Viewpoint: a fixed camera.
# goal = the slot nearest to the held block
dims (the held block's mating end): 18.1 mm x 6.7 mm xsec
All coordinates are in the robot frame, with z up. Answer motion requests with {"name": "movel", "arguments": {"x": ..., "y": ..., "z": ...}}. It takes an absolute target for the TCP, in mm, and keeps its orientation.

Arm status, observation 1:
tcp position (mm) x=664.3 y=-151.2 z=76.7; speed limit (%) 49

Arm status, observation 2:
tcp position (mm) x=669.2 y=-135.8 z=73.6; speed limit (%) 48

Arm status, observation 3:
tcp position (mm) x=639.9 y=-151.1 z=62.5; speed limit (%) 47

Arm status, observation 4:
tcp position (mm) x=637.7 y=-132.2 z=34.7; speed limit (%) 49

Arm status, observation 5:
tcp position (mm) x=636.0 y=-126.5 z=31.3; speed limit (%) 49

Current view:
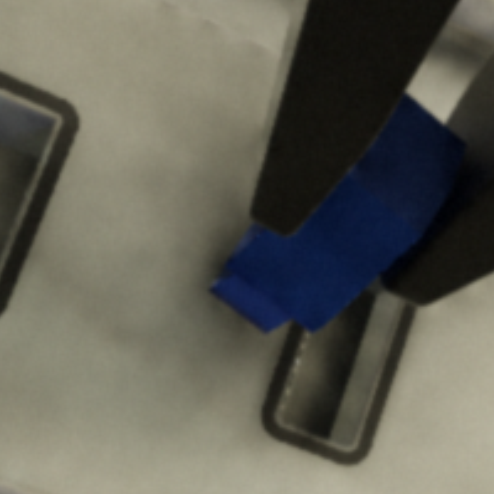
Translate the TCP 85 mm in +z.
{"name": "movel", "arguments": {"x": 636.0, "y": -126.5, "z": 116.3}}

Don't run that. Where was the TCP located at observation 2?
x=669.2 y=-135.8 z=73.6
